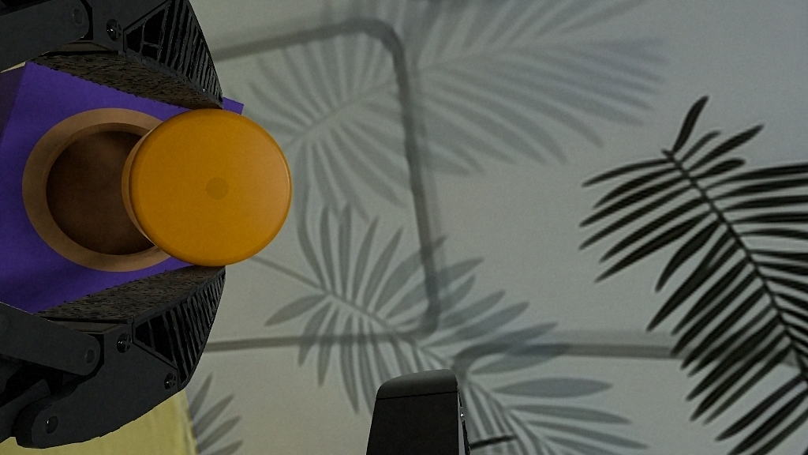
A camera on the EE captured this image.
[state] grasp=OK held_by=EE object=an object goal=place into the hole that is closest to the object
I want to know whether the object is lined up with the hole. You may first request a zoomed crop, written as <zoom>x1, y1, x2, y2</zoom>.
<zoom>0, 0, 400, 400</zoom>
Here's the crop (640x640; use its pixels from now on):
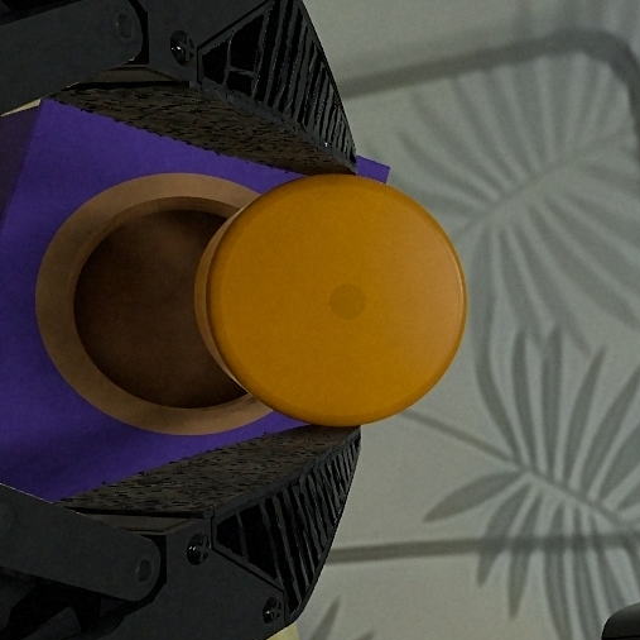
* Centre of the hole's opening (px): (194, 304)
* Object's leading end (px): (314, 300)
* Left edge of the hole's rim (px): (65, 300)
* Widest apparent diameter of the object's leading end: 228 px
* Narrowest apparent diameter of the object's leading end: 215 px
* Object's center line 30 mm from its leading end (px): (341, 301)
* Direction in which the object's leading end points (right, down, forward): [-0.52, -0.07, 0.85]
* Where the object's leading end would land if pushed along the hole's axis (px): (300, 306)
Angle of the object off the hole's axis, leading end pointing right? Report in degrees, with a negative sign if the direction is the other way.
-2
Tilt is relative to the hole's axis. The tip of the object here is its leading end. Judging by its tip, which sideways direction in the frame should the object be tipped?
Right
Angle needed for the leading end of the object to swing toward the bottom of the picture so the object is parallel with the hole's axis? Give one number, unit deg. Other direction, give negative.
4
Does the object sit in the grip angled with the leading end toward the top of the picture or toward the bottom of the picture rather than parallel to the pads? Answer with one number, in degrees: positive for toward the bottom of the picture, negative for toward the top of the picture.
0
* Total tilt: 5°
